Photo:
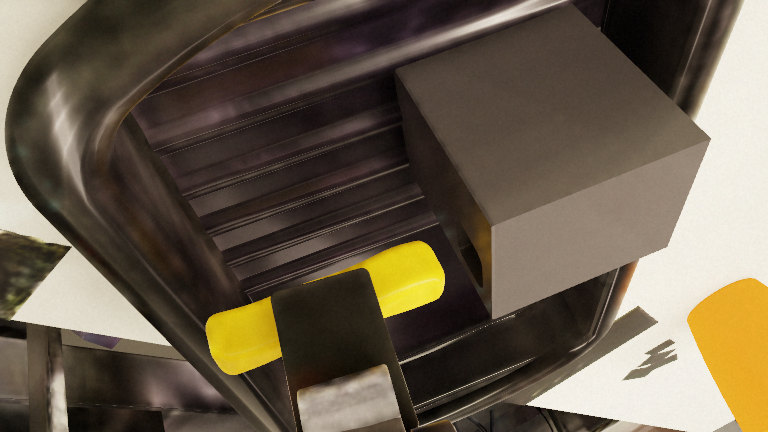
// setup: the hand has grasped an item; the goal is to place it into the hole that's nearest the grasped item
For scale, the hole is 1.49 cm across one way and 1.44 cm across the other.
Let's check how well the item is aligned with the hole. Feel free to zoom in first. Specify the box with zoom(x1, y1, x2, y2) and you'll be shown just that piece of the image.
zoom(360, 170, 520, 330)
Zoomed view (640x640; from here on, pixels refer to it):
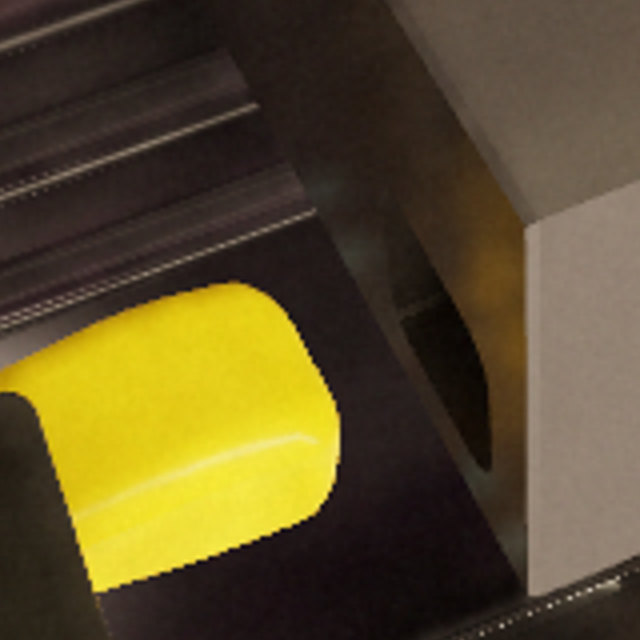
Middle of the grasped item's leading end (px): [314, 384]
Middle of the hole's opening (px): [436, 334]
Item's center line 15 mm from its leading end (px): [71, 475]
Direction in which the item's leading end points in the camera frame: [0.93, -0.33, 0.16]

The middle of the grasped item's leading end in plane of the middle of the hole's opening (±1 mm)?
No
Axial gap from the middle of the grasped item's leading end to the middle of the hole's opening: 8 mm
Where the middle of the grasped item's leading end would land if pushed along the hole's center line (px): [446, 331]

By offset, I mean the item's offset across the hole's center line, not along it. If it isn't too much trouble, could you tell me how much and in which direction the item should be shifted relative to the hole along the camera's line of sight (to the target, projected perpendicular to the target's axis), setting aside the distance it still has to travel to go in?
3 mm away from the camera

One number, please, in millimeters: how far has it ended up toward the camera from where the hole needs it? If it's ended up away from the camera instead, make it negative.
+3 mm

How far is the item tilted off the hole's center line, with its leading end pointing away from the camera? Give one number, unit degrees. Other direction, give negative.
+4

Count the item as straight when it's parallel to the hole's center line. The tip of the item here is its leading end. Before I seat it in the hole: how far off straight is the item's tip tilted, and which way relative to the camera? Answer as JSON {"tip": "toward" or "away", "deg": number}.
{"tip": "away", "deg": 4}

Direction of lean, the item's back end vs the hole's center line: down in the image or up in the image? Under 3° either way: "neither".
neither

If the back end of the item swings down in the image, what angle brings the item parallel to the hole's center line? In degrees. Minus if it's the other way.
+1

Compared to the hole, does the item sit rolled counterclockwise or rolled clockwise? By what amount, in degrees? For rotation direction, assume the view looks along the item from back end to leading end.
Clockwise, 6°
